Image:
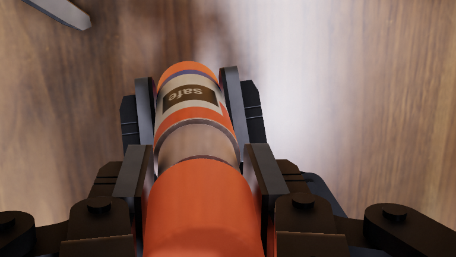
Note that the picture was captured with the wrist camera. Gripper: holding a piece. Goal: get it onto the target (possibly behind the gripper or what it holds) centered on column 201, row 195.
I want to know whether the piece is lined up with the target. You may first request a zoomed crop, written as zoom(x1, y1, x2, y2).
zoom(150, 107, 300, 257)
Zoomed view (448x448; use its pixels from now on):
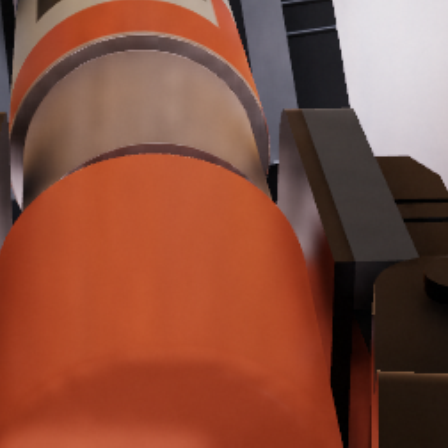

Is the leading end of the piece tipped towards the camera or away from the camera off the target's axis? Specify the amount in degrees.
4° towards

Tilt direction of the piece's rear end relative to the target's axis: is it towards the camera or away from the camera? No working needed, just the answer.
Away

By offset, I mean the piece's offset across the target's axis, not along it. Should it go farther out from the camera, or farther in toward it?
Farther out from the camera, 0.8 mm.

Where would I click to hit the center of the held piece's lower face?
(151, 292)

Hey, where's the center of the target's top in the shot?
(153, 265)

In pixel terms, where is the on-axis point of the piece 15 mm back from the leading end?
(156, 396)

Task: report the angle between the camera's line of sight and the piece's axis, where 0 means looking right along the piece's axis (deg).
32

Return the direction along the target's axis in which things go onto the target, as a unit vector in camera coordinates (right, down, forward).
[-0.10, -0.35, 0.93]

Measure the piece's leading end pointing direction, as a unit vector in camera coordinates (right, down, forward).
[-0.07, -0.42, 0.91]

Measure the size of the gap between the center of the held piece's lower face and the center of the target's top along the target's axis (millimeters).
6.3

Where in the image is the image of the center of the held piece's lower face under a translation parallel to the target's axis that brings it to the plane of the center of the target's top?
(147, 258)
